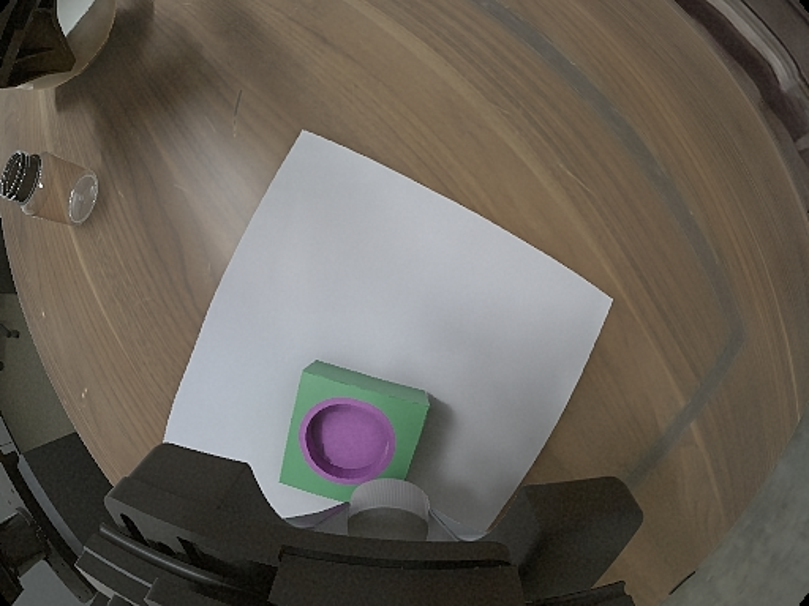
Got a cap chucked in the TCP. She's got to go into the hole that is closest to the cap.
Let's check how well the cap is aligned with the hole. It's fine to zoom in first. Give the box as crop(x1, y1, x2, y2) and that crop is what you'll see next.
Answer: crop(270, 316, 560, 606)
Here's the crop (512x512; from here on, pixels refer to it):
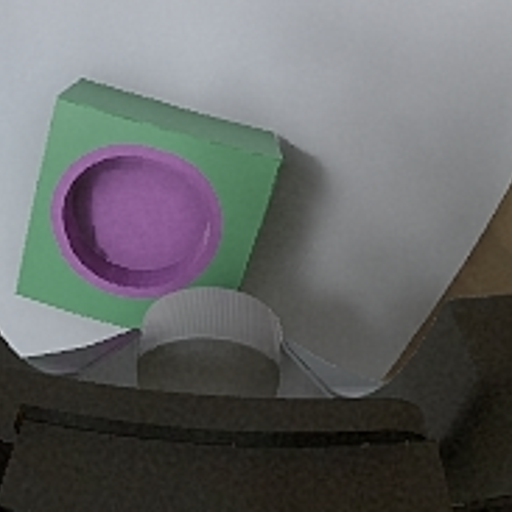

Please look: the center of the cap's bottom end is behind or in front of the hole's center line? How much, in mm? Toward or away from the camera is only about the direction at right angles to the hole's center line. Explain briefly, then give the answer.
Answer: Leading end at (214, 333), hole at (135, 224)
Gap along the axis ≈ 9.2 mm
Pushed straight in, it lands at (214, 315)
Its miss has a component of 78.7 px away from the viewer
Scale that way ≈ 3.08 px/mm
Offset = 78.7 / 3.08 = 25.6 mm
Answer: Behind, 25.6 mm

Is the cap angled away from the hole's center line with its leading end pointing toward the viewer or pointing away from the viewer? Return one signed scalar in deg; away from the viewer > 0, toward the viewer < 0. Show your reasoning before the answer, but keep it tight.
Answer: If it were straight, the cap would be seen about 34° from end-on
It's seen about 49° from end-on
Its tail end leans 49 - 34 = 15° away from the viewer, so its leading end points toward the viewer
Answer: -15

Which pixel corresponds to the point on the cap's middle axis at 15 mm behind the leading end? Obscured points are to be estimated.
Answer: (211, 375)

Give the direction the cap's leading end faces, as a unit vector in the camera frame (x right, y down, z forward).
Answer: [0.01, -0.26, 0.96]

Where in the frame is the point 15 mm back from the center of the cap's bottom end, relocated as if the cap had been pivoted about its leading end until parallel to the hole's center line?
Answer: (214, 364)

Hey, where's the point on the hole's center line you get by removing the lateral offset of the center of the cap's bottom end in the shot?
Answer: (130, 238)
